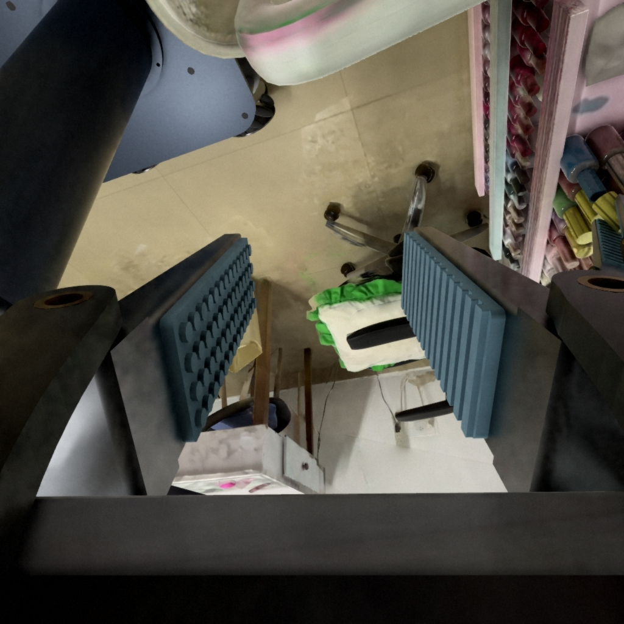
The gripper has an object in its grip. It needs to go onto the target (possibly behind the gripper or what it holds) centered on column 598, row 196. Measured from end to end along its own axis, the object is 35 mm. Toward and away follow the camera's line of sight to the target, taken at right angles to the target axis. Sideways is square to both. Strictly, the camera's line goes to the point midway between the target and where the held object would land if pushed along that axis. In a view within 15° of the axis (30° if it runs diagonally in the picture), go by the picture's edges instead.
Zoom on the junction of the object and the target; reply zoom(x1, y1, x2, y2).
zoom(524, 140, 624, 240)
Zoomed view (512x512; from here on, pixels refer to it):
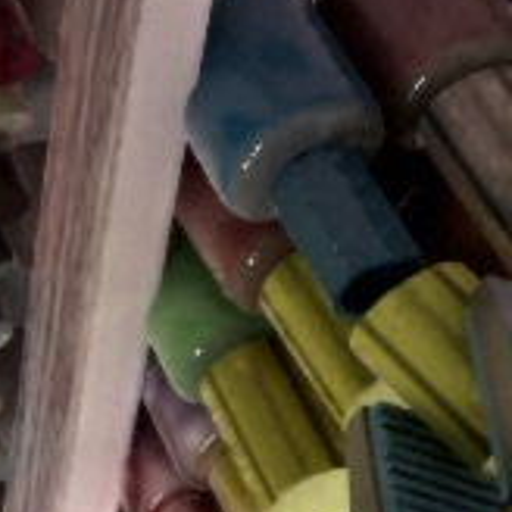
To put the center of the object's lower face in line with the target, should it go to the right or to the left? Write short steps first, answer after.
Leading end at [404, 306], target at [379, 287]
Gap along the axis ≈ 5.0 mm
Pushed straight on, it lands at [393, 288]
Its miss has a component of 11.9 px to the right
Scale that way ≈ 6.75 px/mm
Offset = 11.9 / 6.75 = 1.8 mm
Answer: left
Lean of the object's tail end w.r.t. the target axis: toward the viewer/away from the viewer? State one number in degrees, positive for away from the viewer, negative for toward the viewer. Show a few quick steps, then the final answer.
If it were straight, the object would be seen about 52° from end-on
It's seen about 69° from end-on
Its tail end leans 69 - 52 = 17° away from the viewer, so its leading end points toward the viewer
Answer: 17
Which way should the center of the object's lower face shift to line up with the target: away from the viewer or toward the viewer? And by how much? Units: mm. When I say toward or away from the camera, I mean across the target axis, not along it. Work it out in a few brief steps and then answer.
Leading end at [404, 306], target at [379, 287]
Gap along the axis ≈ 5.0 mm
Pushed straight on, it lands at [393, 288]
Its miss has a component of 7.0 px away from the viewer
Scale that way ≈ 3.34 px/mm
Offset = 7.0 / 3.34 = 2.1 mm
Answer: toward, 2.1 mm
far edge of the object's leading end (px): [412, 325]
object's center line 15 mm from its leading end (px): [461, 361]
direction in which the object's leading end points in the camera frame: [-0.34, -0.81, 0.48]
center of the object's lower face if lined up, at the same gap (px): [390, 305]
